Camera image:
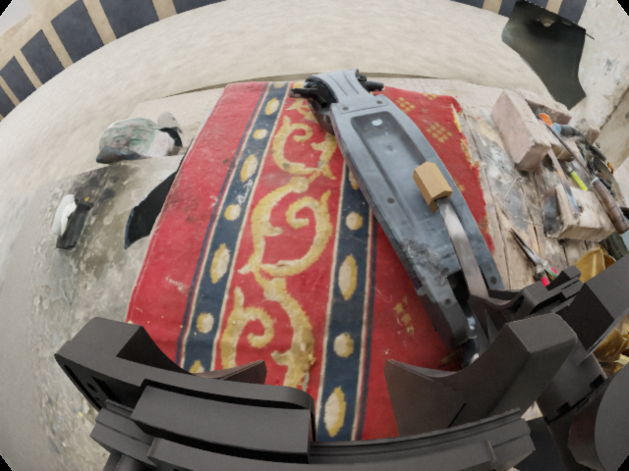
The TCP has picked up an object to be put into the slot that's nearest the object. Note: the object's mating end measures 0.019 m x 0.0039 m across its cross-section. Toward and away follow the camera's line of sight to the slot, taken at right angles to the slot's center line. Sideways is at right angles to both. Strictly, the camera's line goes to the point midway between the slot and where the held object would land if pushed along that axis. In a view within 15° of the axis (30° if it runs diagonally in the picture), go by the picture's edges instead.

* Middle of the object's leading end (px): (441, 199)
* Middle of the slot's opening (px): (440, 198)
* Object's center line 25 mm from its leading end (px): (449, 215)
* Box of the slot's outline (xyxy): [433, 195, 448, 202]
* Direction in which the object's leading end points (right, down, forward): [-0.16, -0.87, 0.46]
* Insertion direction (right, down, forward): [-0.27, -0.85, 0.44]
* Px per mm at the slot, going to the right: 0.8
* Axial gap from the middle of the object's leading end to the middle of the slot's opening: 0.9 mm
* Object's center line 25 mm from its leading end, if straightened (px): (450, 215)
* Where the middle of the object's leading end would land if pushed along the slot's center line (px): (441, 198)
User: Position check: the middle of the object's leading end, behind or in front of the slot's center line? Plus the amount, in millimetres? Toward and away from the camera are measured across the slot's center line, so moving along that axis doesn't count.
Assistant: Hard to tell from this view: somewhere between 6.0 mm in front and 8.0 mm behind. I'd look again from closer, or from another side.
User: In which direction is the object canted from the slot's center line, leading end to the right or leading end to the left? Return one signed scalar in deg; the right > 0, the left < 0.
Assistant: 5
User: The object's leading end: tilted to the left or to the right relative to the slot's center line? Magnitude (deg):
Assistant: 5° right
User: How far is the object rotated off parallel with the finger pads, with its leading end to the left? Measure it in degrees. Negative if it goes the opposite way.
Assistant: 0
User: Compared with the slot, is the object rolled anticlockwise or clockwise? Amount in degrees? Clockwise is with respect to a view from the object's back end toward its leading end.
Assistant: Hard to tell from this view: probably between 7° clockwise and 25° anticlockwise. I'd look again from closer, or from another side.
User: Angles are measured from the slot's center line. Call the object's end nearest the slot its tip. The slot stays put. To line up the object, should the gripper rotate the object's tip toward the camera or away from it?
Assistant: Rotate the tip 5° toward the camera.
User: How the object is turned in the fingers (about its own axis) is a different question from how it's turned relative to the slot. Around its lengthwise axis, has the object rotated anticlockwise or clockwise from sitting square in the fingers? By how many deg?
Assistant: Hard to tell from this view: somewhere between 5° clockwise and 27° anticlockwise. A closer look or another angle would help.
